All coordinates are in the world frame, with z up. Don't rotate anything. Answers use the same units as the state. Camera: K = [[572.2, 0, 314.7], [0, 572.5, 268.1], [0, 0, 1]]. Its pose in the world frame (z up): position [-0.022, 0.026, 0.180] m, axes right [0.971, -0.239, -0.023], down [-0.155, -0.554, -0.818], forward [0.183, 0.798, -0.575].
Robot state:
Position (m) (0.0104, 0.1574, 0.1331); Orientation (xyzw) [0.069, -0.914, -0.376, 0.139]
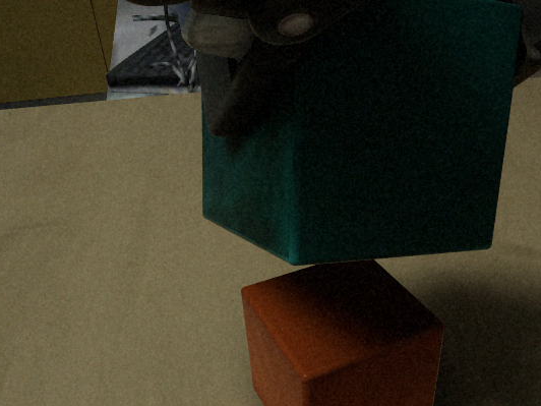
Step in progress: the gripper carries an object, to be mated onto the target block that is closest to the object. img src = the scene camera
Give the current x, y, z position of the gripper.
(0.0104, 0.1574, 0.1331)
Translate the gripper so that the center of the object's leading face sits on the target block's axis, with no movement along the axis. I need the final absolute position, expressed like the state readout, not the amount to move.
(0.0103, 0.1573, 0.1331)
